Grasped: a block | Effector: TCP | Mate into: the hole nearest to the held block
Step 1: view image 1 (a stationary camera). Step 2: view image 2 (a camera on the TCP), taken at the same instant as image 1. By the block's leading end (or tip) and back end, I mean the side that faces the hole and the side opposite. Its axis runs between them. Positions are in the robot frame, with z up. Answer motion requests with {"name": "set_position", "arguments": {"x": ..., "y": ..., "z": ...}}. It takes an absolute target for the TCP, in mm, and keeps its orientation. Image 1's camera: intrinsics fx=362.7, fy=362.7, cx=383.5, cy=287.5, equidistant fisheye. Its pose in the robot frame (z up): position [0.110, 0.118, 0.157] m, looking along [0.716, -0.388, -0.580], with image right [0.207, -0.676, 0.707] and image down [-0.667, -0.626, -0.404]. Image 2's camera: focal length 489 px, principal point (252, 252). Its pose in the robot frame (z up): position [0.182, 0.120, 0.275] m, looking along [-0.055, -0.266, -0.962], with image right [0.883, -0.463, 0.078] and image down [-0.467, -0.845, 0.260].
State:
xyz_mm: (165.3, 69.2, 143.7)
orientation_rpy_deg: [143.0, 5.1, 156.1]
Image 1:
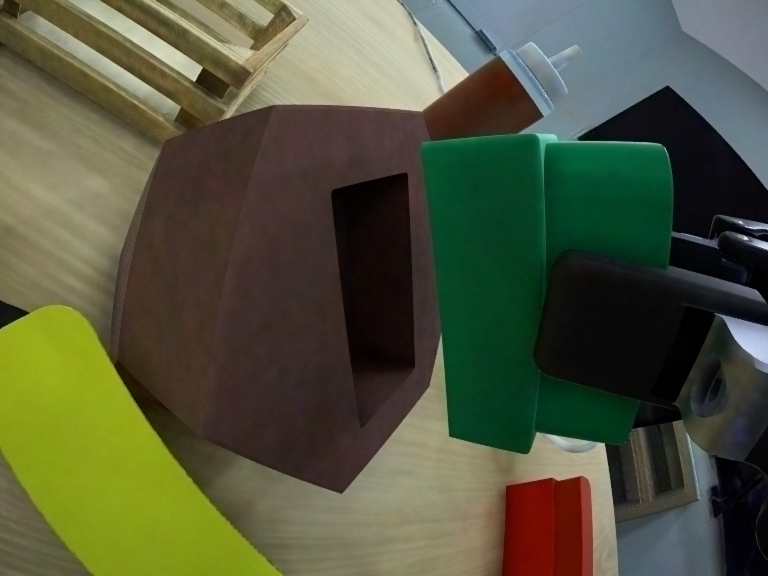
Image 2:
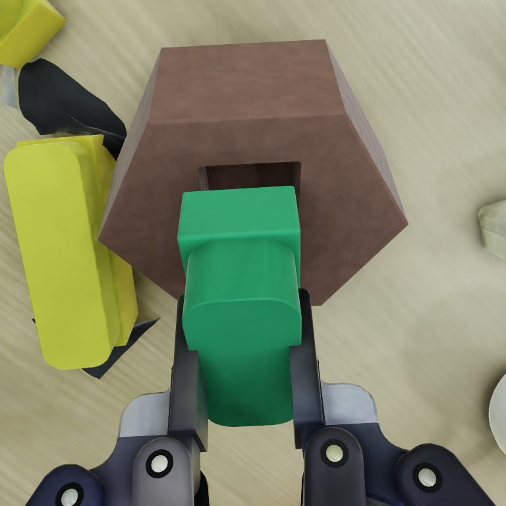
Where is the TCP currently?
(165.3, 69.2, 143.7)

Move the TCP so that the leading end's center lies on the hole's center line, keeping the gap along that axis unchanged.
{"name": "set_position", "arguments": {"x": 164.7, "y": 60.4, "z": 138.4}}

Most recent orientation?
[143.0, 5.1, 156.1]
